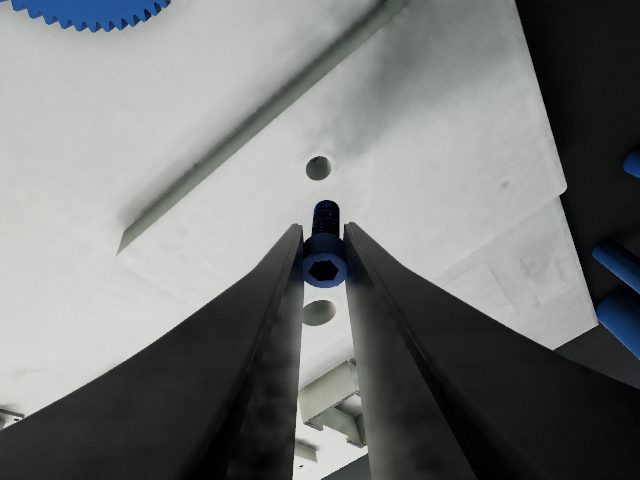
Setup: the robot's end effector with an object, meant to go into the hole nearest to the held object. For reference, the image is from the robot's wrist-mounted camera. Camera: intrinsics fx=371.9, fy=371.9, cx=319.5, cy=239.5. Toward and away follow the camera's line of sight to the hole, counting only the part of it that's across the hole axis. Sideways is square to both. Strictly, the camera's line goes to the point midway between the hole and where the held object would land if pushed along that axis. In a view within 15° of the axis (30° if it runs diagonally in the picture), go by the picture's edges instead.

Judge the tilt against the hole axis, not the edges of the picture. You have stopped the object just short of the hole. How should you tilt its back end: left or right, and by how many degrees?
Right, 14°
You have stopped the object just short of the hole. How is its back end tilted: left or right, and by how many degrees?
Left, 14°
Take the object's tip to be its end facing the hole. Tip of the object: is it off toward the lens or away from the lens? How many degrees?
Away from the lens, 6°
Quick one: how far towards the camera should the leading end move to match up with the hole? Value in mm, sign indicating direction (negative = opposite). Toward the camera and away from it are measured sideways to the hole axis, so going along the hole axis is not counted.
+5.1
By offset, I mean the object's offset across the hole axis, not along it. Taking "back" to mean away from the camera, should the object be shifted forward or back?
forward
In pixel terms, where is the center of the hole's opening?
(318, 168)
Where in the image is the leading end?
(326, 210)
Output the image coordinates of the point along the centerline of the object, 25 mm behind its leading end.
(324, 262)
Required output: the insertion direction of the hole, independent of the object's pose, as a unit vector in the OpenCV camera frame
[-0.22, -0.60, 0.77]
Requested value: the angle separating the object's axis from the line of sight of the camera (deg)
33 degrees
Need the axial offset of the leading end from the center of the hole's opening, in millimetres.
16.6 mm
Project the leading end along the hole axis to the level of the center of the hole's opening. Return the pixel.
(315, 184)
